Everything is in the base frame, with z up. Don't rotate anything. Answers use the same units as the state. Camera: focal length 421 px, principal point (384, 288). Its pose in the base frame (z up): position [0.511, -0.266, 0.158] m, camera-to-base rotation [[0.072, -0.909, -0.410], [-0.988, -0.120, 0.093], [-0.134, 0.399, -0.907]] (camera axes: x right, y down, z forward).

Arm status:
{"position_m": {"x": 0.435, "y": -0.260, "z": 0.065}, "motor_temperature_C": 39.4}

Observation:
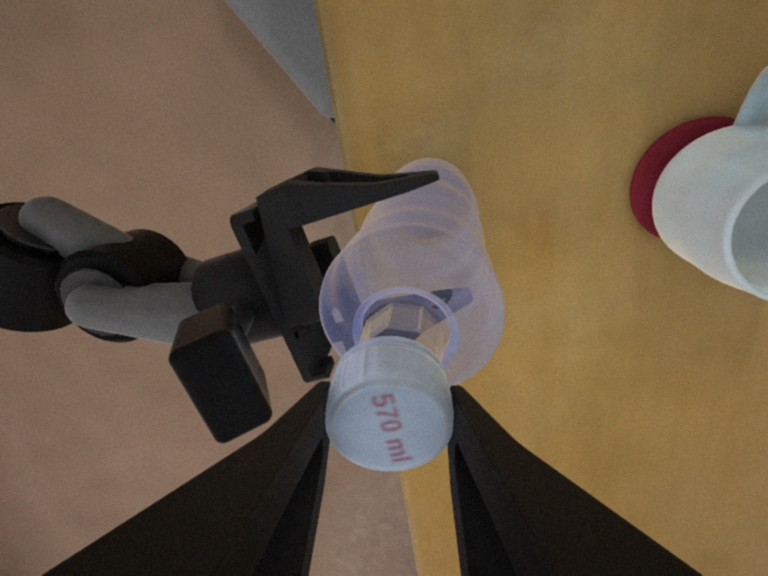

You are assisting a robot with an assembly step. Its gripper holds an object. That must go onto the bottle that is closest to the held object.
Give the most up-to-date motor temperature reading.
39.4 C
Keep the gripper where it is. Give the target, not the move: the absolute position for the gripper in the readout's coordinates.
{"x": 0.435, "y": -0.260, "z": 0.065}
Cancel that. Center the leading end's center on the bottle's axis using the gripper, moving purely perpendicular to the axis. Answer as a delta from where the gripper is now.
{"x": 0.000, "y": -0.002, "z": 0.000}
